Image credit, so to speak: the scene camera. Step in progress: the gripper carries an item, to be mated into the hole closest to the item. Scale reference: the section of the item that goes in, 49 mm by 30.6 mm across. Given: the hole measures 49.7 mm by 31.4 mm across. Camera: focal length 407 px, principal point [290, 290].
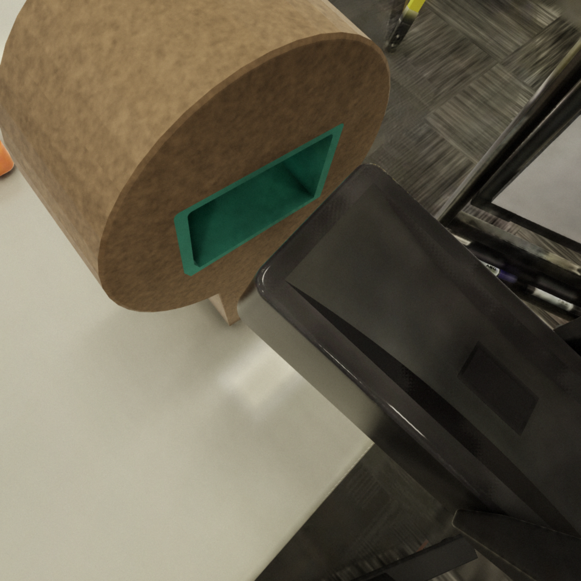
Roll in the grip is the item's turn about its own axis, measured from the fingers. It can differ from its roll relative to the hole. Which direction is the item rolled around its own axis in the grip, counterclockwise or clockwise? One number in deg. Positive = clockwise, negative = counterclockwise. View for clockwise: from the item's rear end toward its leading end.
-8.7
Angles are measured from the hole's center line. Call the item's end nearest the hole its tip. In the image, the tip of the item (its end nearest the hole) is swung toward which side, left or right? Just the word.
left
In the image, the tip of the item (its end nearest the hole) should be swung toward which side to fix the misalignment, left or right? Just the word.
right
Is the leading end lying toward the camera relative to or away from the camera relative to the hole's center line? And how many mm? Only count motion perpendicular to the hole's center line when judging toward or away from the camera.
toward, 8.4 mm
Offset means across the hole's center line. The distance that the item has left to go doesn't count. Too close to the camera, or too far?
Too close.
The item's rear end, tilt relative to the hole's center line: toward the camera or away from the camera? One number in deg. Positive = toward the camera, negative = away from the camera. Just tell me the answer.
-14.9
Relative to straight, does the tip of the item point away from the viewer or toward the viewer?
toward
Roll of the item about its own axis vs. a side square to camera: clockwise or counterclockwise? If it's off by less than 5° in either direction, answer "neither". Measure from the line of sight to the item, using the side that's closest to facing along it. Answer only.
clockwise
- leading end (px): [295, 234]
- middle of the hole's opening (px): [262, 204]
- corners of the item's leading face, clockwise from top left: [367, 155], [324, 208], [230, 306], [251, 273]
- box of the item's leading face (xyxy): [230, 155, 367, 306]
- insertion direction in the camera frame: [-0.63, -0.75, 0.22]
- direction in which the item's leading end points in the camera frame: [-0.74, -0.68, -0.03]
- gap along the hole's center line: 16.7 mm
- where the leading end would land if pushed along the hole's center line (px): [257, 191]
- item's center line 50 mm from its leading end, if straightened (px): [426, 382]
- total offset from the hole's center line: 8.6 mm
